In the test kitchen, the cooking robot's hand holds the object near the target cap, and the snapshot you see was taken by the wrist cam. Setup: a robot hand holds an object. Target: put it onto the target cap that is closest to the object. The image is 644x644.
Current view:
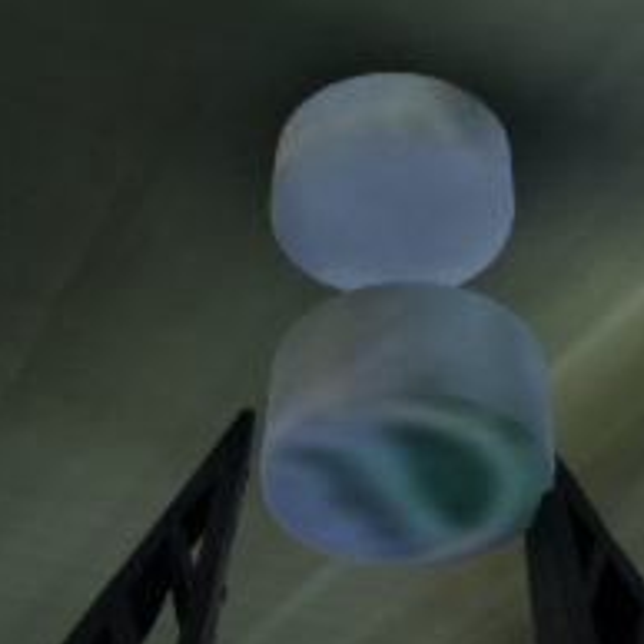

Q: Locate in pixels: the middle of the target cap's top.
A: (391, 224)
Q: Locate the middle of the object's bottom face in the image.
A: (410, 374)
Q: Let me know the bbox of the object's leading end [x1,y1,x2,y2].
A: [273, 279, 544, 458]
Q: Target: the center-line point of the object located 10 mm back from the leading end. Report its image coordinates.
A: (408, 449)
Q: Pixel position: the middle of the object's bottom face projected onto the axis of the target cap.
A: (386, 373)
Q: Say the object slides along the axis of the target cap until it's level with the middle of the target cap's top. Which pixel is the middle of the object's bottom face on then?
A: (412, 225)
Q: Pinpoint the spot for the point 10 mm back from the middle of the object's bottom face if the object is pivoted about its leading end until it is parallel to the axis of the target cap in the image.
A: (408, 453)
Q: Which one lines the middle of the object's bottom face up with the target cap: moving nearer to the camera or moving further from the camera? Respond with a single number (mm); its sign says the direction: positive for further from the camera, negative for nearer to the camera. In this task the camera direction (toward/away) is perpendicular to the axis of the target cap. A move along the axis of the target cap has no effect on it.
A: 0
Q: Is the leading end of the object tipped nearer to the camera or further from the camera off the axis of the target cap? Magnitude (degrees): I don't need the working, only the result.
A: 4 deg further
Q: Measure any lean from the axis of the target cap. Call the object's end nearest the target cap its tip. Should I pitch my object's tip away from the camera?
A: No.
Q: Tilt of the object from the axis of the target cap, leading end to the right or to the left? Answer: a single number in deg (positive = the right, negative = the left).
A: 0
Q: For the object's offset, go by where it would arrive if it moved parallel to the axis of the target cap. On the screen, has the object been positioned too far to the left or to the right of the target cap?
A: It has been positioned too far to the right.
